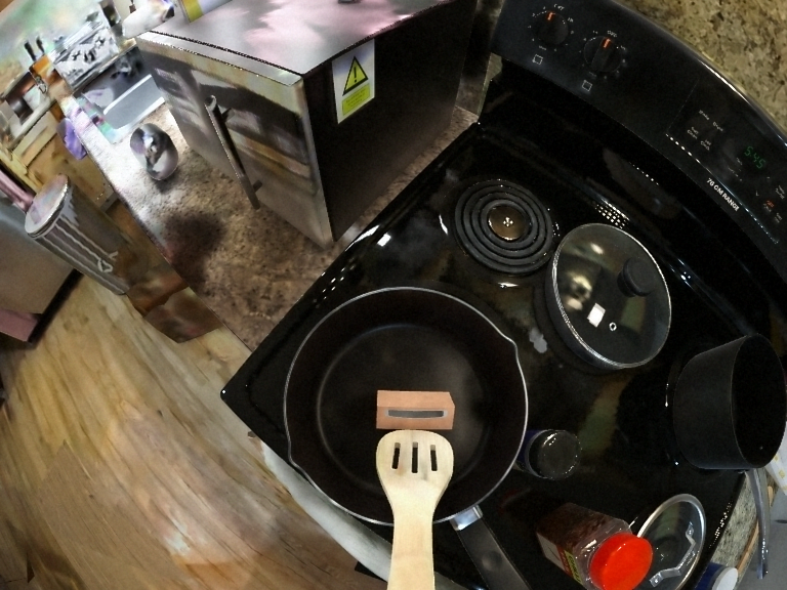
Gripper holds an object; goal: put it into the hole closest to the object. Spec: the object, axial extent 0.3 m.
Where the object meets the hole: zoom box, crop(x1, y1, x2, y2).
crop(270, 330, 530, 590)
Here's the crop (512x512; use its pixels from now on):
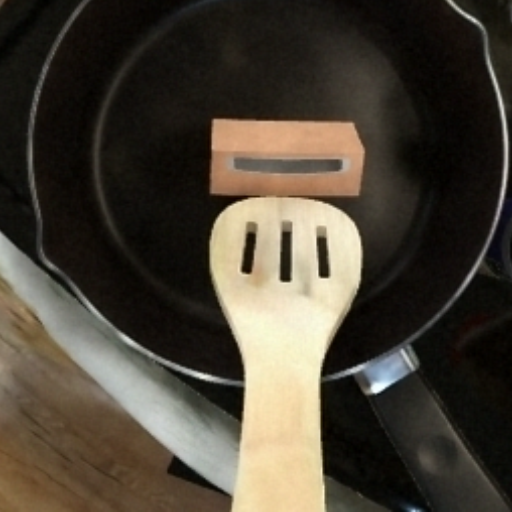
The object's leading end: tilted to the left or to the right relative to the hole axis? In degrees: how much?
4° right
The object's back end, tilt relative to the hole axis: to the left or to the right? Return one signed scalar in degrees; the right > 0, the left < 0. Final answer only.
-4
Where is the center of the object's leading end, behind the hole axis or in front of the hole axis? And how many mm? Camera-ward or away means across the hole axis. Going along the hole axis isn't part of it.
17.4 mm behind
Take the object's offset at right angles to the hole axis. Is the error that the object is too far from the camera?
Yes
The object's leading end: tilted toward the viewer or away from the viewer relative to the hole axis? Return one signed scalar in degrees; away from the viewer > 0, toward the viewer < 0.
6
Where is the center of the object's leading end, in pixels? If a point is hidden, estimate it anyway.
[287, 201]
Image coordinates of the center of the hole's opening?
[288, 166]
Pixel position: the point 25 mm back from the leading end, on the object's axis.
[287, 228]
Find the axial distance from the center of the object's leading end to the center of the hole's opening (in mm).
1.0
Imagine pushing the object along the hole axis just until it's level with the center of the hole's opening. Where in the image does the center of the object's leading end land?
[287, 200]
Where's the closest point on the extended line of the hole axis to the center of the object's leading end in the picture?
[288, 167]
